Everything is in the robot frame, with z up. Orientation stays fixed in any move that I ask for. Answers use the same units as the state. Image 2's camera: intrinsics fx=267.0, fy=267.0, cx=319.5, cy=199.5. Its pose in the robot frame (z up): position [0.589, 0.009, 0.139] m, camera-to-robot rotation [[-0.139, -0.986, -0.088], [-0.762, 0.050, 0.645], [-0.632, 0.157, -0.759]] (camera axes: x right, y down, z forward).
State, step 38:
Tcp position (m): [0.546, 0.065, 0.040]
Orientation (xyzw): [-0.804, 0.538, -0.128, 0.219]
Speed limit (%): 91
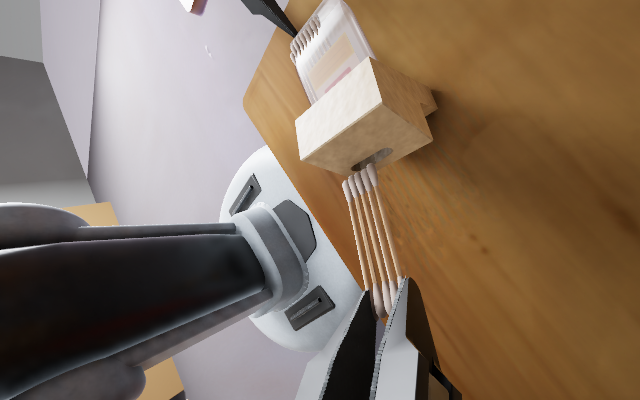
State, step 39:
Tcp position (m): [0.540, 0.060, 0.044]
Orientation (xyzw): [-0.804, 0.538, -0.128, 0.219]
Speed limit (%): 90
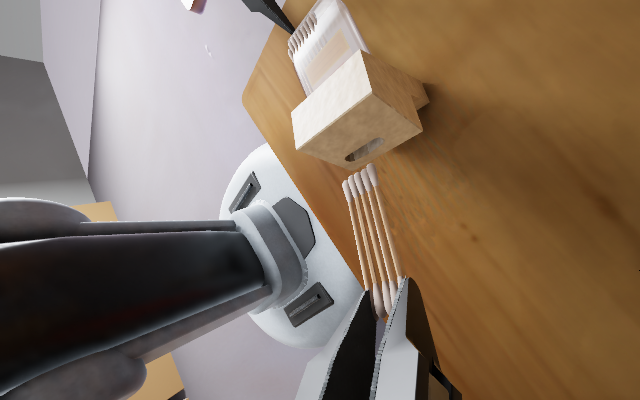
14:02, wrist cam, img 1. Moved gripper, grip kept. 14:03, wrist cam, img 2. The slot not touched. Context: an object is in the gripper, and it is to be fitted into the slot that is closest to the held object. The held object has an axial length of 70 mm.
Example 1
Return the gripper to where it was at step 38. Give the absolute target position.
[0.546, 0.065, 0.040]
